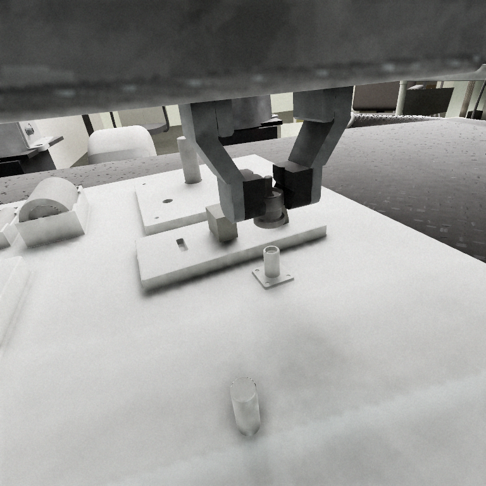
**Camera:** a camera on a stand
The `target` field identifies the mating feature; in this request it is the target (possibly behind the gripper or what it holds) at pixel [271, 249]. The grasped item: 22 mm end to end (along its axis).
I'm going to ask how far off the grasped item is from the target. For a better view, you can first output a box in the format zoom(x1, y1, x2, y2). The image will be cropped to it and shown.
zoom(210, 130, 340, 260)
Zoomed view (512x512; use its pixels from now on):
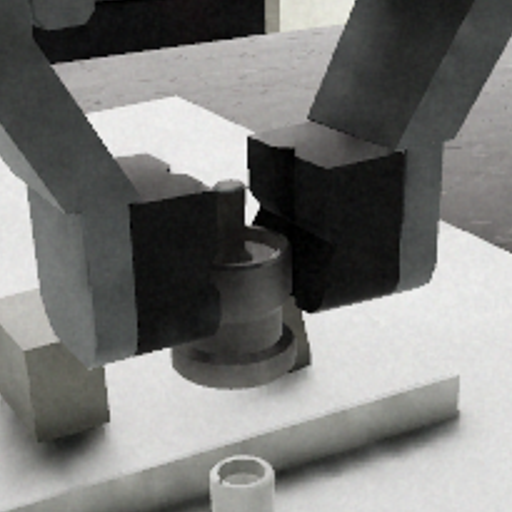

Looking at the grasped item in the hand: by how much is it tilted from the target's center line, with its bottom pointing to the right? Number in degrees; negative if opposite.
-1

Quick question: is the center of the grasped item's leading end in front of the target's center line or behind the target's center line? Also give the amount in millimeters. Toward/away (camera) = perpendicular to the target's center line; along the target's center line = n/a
in front, 3.3 mm
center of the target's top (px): [241, 471]
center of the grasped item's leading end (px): [233, 361]
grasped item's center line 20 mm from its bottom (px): [229, 200]
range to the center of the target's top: 14.7 cm
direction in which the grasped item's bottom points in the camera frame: [0.07, 0.85, 0.52]
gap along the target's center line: 17.8 mm
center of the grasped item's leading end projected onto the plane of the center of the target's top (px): [239, 485]
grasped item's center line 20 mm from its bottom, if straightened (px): [225, 201]
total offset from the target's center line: 3.3 mm
